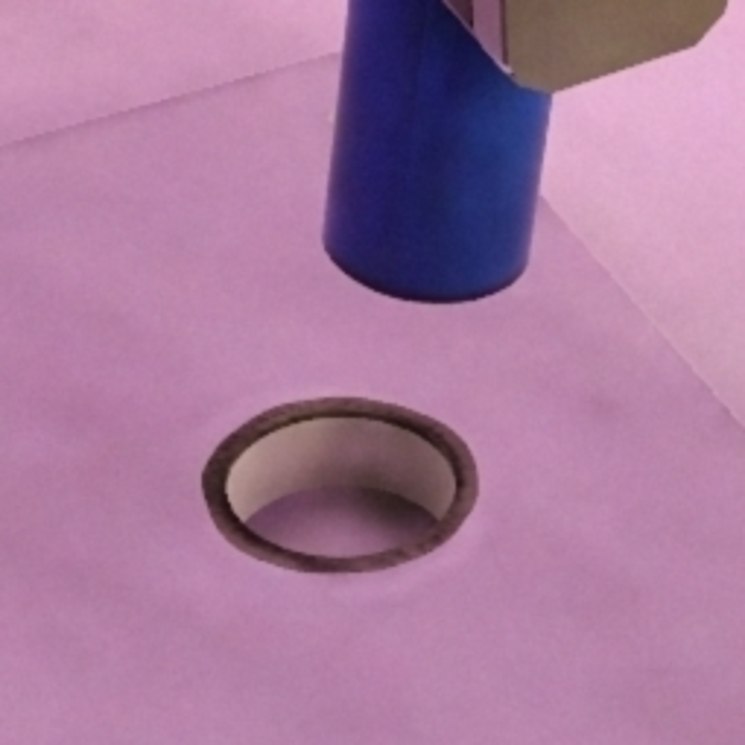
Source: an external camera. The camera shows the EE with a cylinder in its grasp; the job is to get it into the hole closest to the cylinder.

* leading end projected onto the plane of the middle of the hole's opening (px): [425, 546]
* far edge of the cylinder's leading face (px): [424, 191]
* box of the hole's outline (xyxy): [225, 410, 456, 557]
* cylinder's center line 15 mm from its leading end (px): [447, 79]
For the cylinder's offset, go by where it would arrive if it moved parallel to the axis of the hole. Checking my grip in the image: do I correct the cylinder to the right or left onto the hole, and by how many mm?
Left, 7 mm
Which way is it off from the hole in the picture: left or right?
Right
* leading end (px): [425, 249]
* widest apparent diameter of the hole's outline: 230 px
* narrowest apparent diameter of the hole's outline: 146 px
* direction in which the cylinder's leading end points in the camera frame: [-0.10, 0.82, 0.56]
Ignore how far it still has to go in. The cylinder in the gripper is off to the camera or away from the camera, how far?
To the camera, 8 mm.
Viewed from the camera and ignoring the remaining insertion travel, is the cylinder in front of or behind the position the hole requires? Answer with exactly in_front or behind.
in_front
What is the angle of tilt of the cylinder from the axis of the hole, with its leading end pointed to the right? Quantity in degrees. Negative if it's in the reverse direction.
-6
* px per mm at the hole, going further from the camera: 7.9
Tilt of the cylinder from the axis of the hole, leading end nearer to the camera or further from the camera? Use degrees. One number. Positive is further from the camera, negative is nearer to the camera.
-4
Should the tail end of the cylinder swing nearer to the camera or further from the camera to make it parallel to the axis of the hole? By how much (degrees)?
nearer, 4°
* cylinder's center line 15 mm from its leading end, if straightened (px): [426, 85]
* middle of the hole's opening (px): [341, 482]
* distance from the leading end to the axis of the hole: 10 mm
